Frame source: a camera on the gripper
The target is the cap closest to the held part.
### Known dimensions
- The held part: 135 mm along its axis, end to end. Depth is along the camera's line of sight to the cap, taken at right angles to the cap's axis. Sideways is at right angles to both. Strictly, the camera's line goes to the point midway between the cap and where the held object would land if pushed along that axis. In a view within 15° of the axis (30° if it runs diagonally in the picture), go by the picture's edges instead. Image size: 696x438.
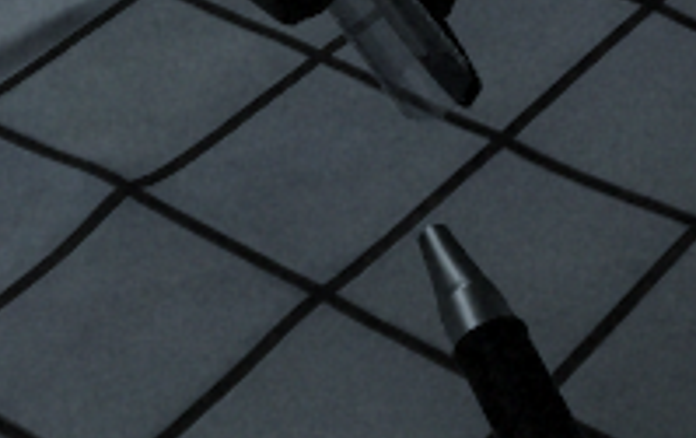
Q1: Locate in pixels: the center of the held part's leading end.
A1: (431, 232)

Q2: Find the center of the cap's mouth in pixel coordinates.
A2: (432, 86)

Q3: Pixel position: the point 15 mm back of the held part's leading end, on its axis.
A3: (487, 338)

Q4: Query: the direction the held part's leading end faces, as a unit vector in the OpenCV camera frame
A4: [-0.44, -0.80, 0.40]

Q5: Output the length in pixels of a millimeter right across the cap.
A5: 8.5

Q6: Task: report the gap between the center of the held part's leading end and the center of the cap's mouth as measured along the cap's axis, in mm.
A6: 20.5

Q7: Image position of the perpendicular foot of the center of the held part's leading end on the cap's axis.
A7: (508, 186)

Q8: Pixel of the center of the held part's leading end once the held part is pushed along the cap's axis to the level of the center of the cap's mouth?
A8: (359, 129)

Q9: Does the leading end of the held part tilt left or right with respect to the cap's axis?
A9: right

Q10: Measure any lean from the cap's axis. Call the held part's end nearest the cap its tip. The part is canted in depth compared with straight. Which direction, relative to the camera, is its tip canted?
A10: Toward the camera

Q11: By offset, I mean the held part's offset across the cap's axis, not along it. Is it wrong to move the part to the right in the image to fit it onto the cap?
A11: No

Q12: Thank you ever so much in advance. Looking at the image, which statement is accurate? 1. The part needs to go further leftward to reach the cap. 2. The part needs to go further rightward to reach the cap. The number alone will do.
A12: 2
